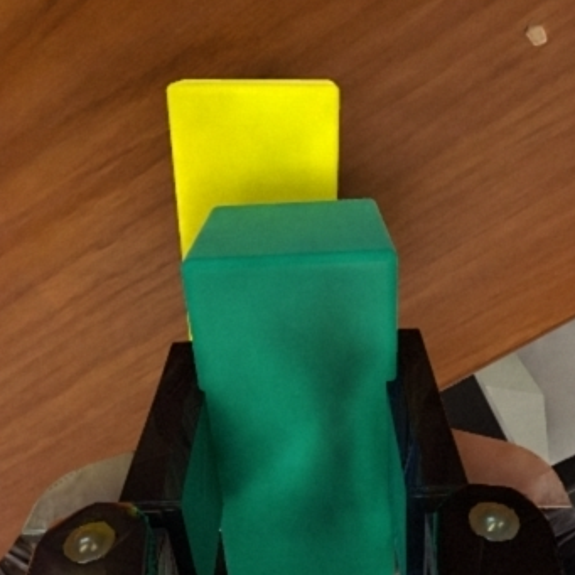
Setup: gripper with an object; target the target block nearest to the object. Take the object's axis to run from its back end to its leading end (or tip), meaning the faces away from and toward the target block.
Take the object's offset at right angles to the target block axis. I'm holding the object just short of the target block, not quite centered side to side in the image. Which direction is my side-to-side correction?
Leftward.
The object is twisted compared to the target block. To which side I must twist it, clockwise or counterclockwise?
Clockwise
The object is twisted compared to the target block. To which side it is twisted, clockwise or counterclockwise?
Counterclockwise
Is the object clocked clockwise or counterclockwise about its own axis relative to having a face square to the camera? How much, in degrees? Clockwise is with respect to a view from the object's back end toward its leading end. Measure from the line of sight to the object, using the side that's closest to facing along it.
4 degrees counterclockwise
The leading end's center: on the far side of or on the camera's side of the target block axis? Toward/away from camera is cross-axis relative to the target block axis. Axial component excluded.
Far side
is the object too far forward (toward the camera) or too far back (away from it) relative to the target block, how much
too far back, 3.0 mm
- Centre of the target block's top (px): (261, 326)
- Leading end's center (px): (303, 352)
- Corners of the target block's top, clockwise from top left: (162, 82), (341, 83), (332, 501), (202, 502)
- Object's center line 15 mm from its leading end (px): (302, 393)
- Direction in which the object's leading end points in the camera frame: [-0.02, -0.42, 0.91]
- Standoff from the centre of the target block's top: 4.0 mm
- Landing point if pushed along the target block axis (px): (303, 343)
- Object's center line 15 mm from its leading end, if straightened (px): (303, 393)
